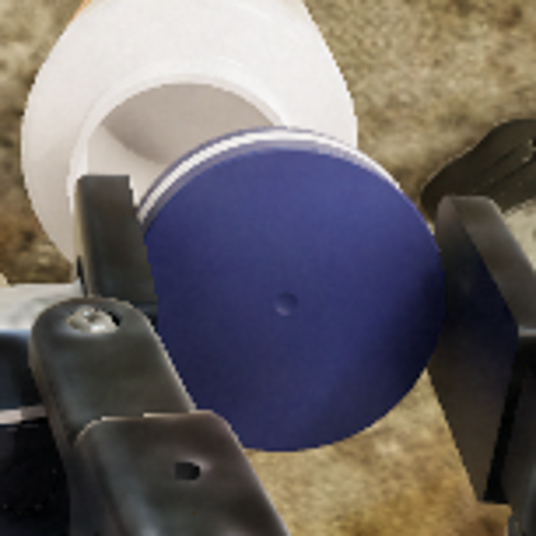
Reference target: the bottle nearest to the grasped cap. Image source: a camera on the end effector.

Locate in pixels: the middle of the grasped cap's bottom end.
[269, 276]

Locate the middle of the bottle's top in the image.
[184, 189]

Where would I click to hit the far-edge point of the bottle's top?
[192, 301]

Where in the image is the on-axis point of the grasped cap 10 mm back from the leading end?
[281, 296]

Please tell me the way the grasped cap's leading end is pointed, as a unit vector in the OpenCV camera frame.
[0.02, -0.21, 0.98]

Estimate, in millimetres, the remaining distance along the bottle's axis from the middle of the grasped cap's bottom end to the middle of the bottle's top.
4.9 mm

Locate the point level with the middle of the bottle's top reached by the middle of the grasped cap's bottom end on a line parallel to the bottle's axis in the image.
[267, 264]

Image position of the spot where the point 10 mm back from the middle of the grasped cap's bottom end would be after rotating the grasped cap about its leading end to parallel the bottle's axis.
[273, 302]

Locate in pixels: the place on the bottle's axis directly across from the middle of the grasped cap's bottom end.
[184, 199]

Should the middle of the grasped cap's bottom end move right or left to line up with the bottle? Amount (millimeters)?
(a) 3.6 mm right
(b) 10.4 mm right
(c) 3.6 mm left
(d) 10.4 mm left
d

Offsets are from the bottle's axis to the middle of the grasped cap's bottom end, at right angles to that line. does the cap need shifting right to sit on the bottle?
no

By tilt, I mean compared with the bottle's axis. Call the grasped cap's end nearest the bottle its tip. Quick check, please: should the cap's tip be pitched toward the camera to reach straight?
Yes

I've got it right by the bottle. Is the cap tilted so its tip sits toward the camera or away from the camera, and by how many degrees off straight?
Tip away from the camera, 4°

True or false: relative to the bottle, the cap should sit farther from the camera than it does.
False

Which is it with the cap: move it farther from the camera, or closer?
Move it closer to the camera, 11.2 mm.

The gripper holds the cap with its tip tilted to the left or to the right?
The tip is tilted to the left.

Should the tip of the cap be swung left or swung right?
It should be swung right.
